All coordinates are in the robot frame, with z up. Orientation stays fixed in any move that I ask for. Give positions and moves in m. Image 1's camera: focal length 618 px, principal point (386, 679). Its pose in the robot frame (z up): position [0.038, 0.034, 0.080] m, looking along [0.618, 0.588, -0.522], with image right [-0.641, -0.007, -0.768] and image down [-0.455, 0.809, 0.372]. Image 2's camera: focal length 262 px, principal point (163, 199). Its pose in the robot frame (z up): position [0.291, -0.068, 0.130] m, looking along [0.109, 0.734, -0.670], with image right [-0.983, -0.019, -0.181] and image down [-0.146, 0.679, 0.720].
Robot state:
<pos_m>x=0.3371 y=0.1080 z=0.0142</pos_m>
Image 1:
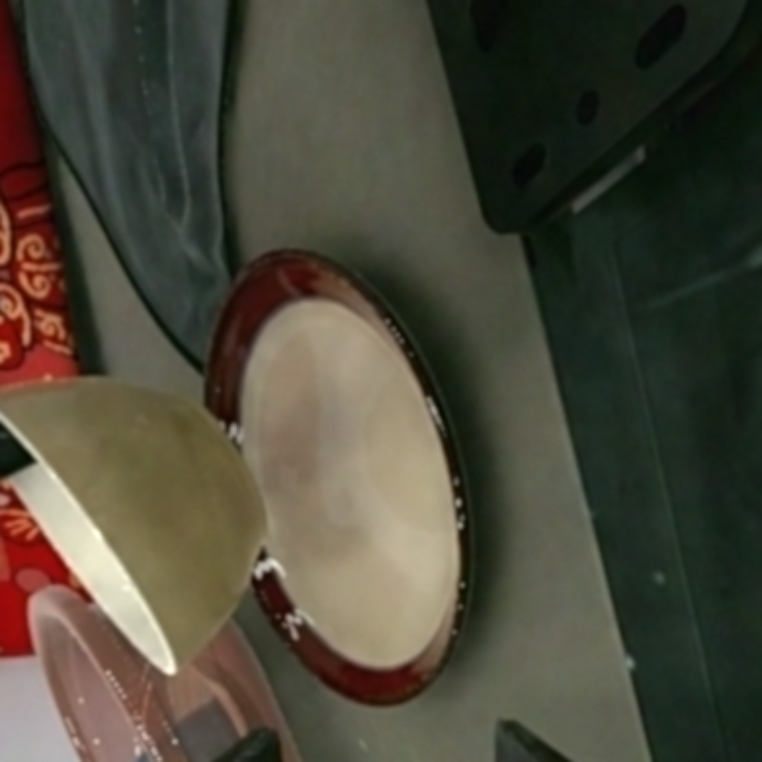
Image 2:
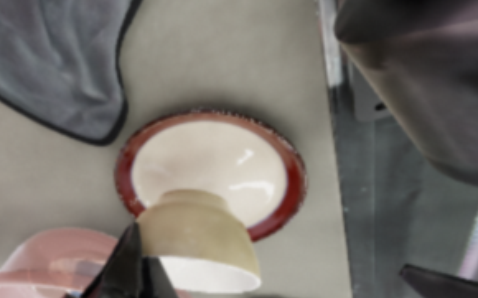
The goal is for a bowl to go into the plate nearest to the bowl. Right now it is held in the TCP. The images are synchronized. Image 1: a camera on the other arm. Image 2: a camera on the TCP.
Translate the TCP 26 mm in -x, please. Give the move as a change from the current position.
x=-0.0260 y=0.0000 z=0.0000
